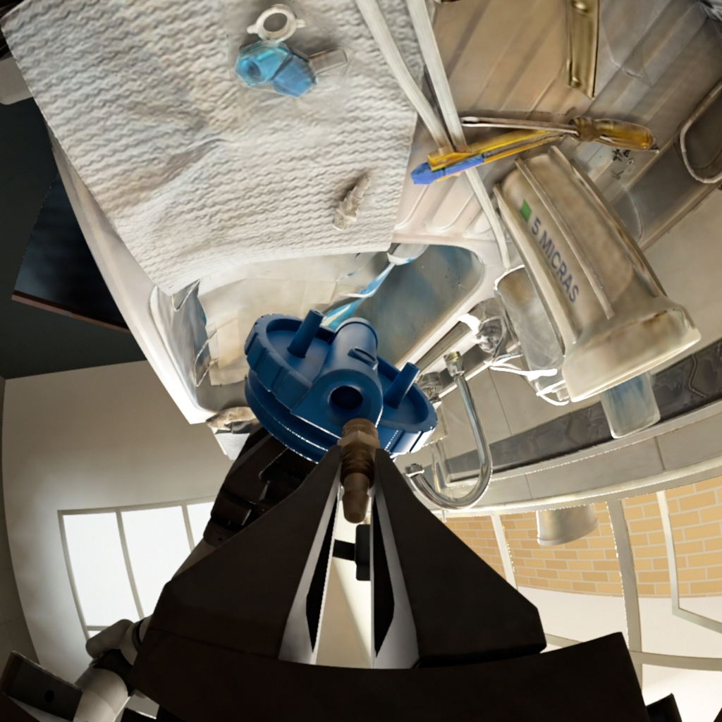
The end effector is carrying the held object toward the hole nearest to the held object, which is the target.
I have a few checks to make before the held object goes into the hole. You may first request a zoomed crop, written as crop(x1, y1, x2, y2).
crop(280, 340, 470, 530)
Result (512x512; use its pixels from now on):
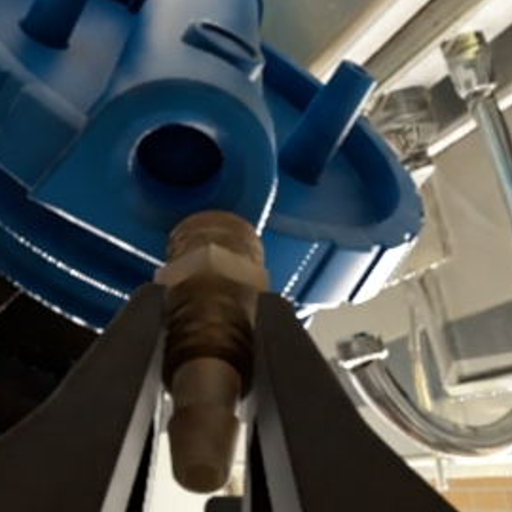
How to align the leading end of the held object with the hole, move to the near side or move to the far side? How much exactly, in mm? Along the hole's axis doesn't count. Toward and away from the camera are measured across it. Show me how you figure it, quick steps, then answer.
Leading end at (215,249), hole at (176,174)
Gap along the axis ≈ 3.6 mm
Pushed straight in, it lands at (215,237)
Its miss has a component of 58.6 px to the far side
Scale that way ≈ 6.29 px/mm
Offset = 58.6 / 6.29 = 9.3 mm
Final answer: Near side, 9.3 mm
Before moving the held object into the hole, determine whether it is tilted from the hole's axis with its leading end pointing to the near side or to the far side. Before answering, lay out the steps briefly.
If it were straight, the held object would be seen about 29° from end-on
It's seen about 32° from end-on
Its back end leans 32 - 29 = 3° to the far side, so its leading end points to the near side
Final answer: Near side
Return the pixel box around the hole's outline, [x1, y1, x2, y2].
[115, 117, 238, 228]
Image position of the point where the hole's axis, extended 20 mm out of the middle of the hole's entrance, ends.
(166,241)
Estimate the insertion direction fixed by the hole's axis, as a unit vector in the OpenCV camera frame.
[0.02, -0.29, 0.96]
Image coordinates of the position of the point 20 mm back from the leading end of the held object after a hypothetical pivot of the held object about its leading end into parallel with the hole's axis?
(211,326)
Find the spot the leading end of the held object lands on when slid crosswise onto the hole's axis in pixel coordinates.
(175,185)
